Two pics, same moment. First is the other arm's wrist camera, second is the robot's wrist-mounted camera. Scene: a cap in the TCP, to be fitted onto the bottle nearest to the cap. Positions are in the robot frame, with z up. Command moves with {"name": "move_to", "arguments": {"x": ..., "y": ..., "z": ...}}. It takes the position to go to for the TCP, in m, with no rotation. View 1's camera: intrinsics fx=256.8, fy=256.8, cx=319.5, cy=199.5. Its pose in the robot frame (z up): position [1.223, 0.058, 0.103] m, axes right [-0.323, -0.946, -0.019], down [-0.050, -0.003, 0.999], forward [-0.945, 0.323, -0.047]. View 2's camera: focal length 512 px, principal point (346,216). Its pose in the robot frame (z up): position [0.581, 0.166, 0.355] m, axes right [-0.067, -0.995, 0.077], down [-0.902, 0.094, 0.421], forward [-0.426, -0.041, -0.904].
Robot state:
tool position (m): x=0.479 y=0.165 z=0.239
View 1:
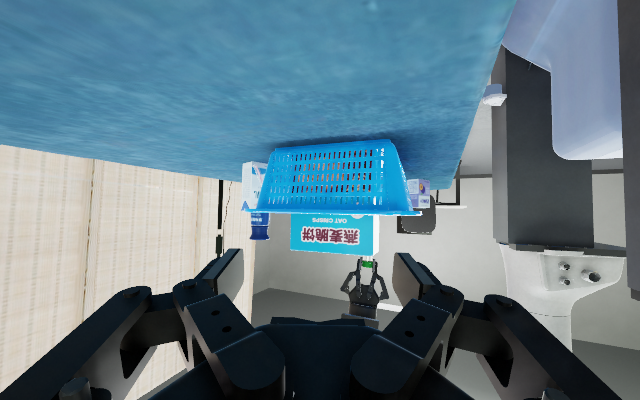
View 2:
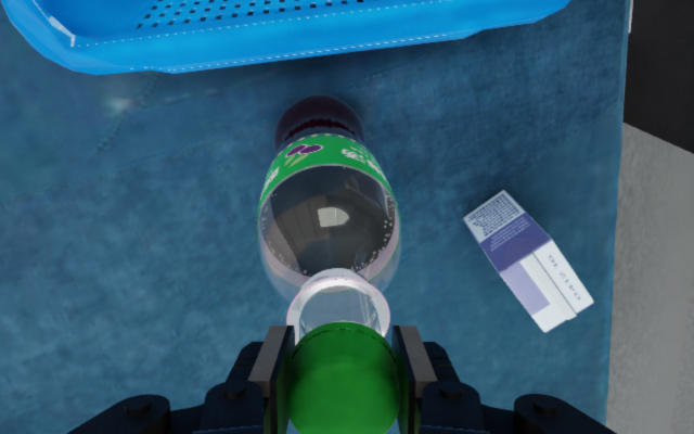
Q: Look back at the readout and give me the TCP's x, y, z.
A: x=0.479 y=0.165 z=0.239
